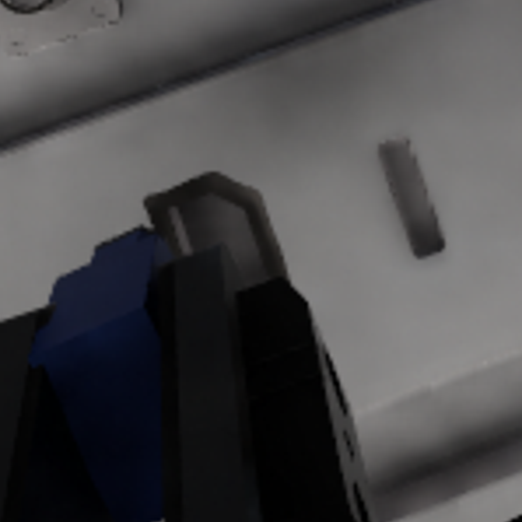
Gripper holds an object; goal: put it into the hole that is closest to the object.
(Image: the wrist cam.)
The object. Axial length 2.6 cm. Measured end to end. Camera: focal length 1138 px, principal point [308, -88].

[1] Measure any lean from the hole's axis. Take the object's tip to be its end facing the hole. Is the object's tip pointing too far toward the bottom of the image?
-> No
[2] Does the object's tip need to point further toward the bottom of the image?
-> Yes
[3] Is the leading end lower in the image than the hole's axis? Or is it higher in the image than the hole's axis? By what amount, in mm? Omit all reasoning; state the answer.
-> 2 mm higher
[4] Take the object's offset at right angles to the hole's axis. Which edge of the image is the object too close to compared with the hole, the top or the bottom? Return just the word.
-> top
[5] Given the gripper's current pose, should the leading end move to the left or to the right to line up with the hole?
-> Right
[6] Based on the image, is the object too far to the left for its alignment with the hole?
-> Yes
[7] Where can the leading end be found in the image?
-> [155, 291]
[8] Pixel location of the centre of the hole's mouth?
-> [223, 262]
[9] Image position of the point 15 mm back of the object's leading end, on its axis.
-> [144, 359]
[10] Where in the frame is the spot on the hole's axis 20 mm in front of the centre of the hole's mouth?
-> [220, 304]
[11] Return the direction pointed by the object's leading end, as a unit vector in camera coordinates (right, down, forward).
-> [-0.05, -0.15, 0.99]
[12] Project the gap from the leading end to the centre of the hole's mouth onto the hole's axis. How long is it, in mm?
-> Hard to tell from nearly end-on: probably 17 to 34 mm. A look from the side would settle it.
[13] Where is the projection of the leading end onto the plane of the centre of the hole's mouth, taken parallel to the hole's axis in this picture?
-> [167, 248]
